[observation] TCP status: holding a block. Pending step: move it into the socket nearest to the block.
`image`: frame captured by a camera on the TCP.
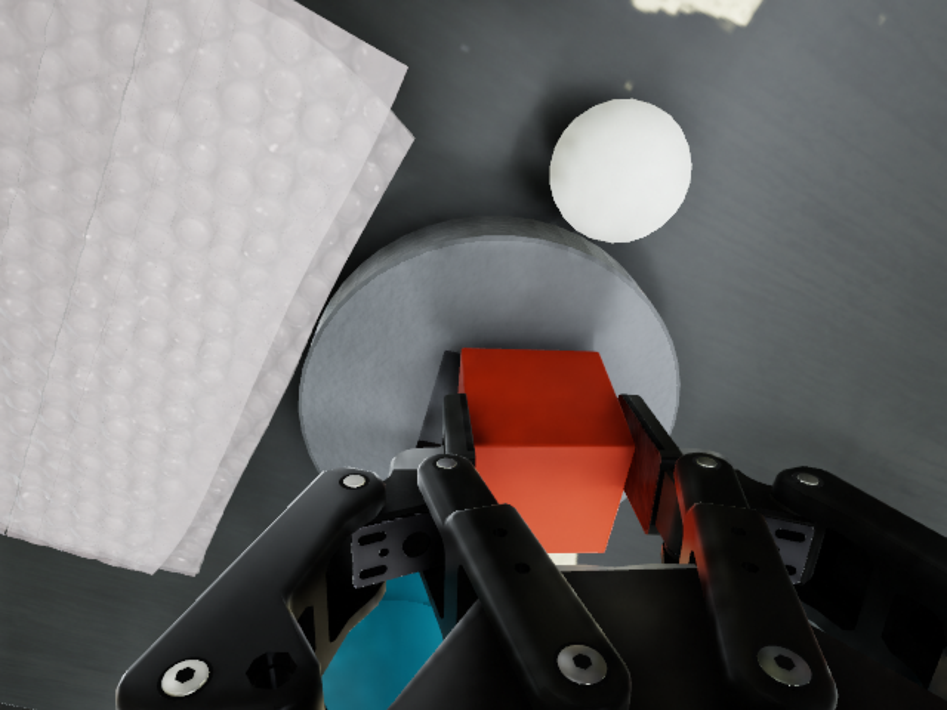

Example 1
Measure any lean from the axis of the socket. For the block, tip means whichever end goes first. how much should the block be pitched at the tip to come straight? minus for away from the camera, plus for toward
-6°
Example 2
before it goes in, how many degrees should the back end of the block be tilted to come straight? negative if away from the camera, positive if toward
+6°
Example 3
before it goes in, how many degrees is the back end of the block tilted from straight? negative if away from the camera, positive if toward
-6°
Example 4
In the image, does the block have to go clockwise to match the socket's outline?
Yes.
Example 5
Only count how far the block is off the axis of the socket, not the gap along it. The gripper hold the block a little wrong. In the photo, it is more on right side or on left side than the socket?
Right side
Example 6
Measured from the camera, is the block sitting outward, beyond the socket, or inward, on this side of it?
Inward
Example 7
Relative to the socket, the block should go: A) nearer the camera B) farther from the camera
B
